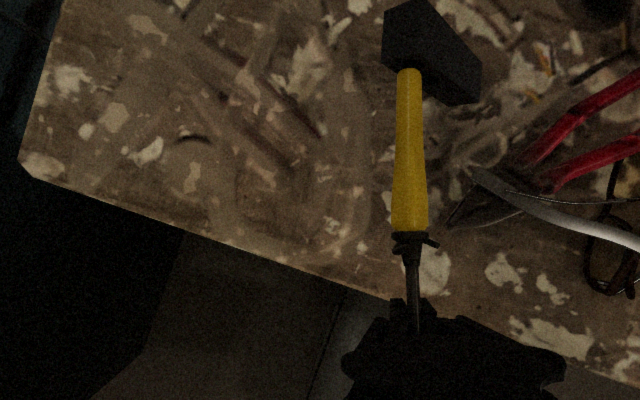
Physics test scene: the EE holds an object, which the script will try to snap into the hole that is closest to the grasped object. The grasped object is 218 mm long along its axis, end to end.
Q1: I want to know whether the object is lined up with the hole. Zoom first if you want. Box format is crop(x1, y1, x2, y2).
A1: crop(340, 30, 480, 170)
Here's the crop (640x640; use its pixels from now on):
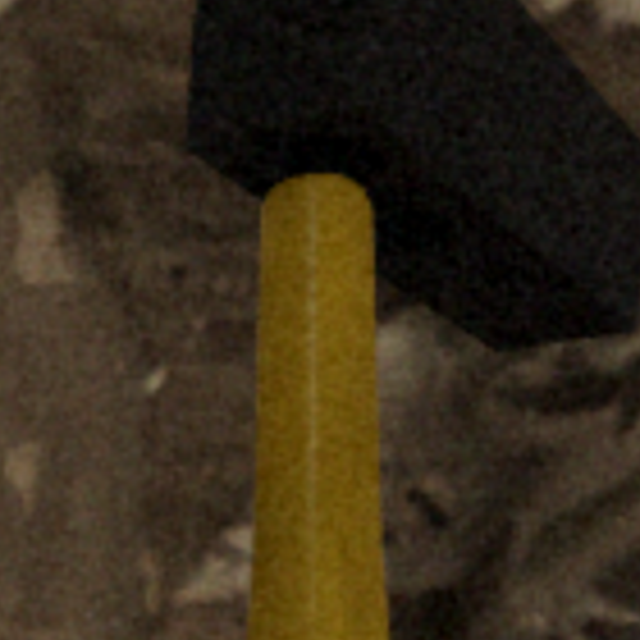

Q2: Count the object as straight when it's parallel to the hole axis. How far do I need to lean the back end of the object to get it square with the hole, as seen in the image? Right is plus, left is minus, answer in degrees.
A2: -5°

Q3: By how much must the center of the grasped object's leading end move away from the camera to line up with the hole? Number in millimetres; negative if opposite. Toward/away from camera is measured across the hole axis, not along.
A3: 0

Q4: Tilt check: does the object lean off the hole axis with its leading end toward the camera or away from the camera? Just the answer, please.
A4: Away

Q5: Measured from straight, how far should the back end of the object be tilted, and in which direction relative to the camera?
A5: 3°, away from the camera
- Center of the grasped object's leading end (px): [316, 195]
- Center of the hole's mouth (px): [318, 163]
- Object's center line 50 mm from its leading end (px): [319, 571]
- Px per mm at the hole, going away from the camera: 3.2
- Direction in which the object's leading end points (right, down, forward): [0.00, -1.00, 0.05]
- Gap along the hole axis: 4 mm
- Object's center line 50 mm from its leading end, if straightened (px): [287, 574]
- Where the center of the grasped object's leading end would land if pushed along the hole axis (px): [318, 163]
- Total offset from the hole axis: 0 mm
